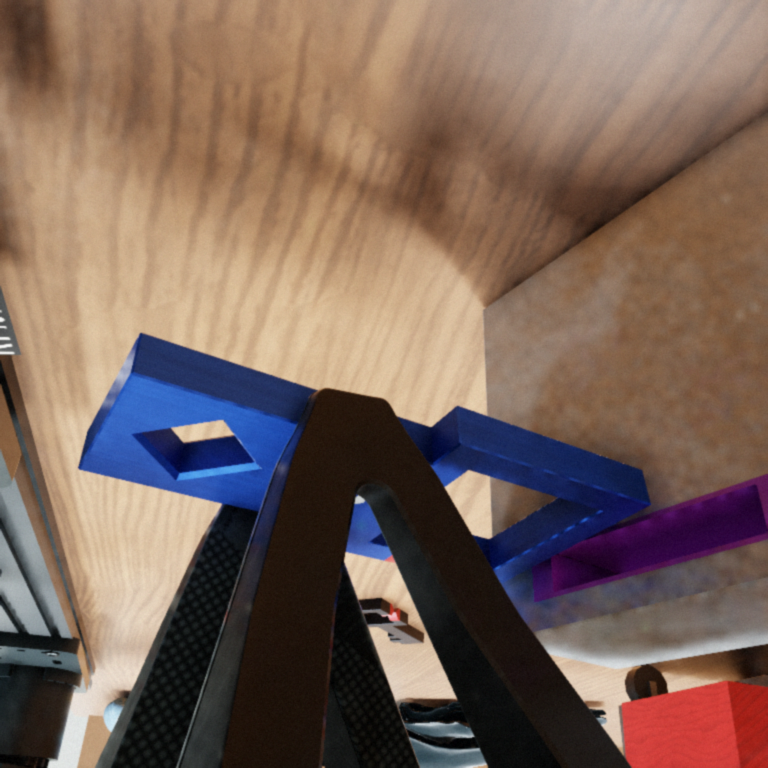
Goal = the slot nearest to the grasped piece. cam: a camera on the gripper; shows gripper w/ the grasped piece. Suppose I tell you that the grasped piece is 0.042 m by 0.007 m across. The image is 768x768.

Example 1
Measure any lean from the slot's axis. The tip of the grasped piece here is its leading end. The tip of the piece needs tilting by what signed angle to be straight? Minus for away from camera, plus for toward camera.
-4°
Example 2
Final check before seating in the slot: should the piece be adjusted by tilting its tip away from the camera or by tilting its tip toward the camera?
It should be adjusted by tilting its tip 4° away from the camera.
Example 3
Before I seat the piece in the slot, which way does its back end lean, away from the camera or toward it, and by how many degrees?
Away from the camera, by 4 degrees.
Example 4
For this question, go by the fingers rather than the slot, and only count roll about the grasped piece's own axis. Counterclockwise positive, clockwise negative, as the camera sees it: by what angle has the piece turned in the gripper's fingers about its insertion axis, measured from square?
5°
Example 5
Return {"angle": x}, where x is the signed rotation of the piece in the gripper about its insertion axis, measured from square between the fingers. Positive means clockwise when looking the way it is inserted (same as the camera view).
{"angle": -5}
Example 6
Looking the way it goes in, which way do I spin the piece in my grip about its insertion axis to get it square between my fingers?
Clockwise
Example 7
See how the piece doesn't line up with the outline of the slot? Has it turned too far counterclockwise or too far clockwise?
counterclockwise
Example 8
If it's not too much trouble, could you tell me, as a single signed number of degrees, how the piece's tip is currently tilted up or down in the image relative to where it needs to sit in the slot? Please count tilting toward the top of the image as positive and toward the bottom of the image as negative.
+2°
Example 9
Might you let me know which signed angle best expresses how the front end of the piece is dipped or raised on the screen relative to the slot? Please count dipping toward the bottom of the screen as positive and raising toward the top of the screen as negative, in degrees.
-2°
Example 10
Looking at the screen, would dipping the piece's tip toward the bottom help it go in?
Yes
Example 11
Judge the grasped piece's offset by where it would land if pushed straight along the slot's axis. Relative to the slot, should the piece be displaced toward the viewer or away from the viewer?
Toward the viewer
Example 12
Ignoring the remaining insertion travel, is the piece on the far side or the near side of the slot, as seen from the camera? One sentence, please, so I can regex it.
It is on the far side.
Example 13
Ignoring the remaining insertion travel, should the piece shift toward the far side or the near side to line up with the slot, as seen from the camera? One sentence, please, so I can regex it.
It should shift toward the near side.
